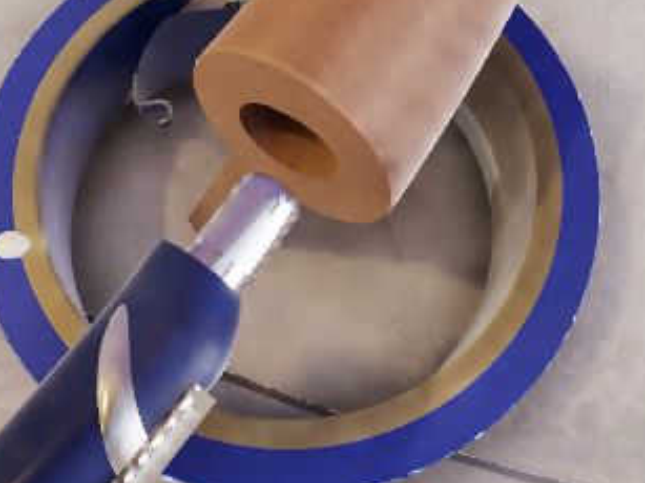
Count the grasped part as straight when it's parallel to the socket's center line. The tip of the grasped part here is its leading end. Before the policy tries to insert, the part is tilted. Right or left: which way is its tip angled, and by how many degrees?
Left, 3 degrees
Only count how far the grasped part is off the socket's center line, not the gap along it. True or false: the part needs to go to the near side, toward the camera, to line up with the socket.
False
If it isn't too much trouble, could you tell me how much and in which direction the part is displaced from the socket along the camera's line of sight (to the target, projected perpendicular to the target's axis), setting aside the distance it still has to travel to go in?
10 mm toward the camera
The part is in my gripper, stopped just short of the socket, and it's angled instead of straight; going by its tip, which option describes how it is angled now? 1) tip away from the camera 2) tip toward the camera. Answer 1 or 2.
2
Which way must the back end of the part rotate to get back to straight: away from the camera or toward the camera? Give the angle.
Toward the camera, 4°
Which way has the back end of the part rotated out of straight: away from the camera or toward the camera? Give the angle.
Away from the camera, 4°
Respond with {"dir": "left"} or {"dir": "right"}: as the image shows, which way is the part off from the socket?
{"dir": "right"}
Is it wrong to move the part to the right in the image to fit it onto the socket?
Yes
